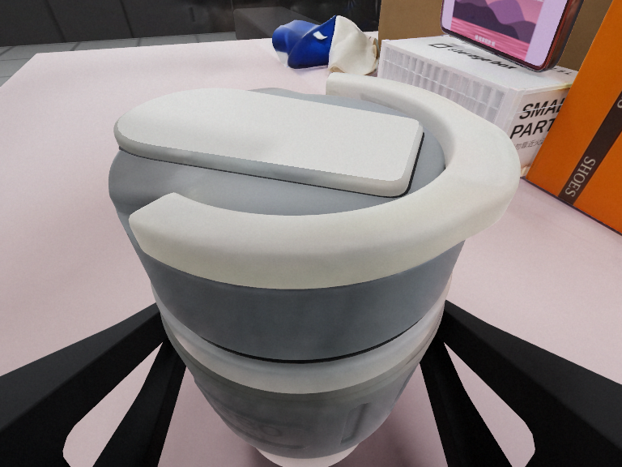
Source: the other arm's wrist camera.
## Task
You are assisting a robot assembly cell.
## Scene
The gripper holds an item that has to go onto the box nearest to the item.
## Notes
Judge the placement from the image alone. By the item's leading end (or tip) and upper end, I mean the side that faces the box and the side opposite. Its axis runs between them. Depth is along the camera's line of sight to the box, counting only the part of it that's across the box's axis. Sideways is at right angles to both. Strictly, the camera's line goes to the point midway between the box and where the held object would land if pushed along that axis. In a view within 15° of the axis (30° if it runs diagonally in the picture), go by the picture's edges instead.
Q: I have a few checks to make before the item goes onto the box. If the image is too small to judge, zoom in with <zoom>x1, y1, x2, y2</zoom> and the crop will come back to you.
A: <zoom>272, 0, 622, 350</zoom>
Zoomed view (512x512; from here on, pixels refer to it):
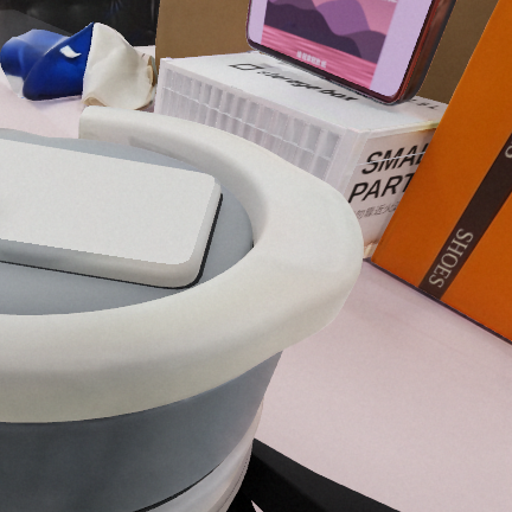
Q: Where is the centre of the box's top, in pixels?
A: (293, 81)
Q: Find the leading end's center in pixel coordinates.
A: (313, 72)
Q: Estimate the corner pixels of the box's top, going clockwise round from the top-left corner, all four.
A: (160, 59), (253, 51), (483, 113), (359, 132)
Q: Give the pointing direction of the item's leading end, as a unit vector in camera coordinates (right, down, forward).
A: [0.16, 0.66, 0.73]
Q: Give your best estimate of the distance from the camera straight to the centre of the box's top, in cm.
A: 41.9 cm
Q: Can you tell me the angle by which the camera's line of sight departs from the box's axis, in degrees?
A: 78.9°
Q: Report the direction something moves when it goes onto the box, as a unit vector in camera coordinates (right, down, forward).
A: [0.00, 0.75, 0.67]
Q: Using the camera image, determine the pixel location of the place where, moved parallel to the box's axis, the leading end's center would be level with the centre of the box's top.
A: (310, 82)
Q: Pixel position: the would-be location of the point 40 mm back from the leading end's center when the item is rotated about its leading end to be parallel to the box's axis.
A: (336, 2)
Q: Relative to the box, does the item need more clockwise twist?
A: No.
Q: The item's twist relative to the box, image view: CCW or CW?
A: CW
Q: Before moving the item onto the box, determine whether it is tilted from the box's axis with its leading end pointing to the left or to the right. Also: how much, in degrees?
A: Right, 5.2°
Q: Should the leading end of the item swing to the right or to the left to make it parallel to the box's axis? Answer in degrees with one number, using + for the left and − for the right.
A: 5.2
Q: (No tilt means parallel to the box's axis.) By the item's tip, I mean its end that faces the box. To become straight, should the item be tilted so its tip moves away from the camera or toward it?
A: It should be tilted so its tip moves toward the camera.
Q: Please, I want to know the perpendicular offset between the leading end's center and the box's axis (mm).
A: 11 mm
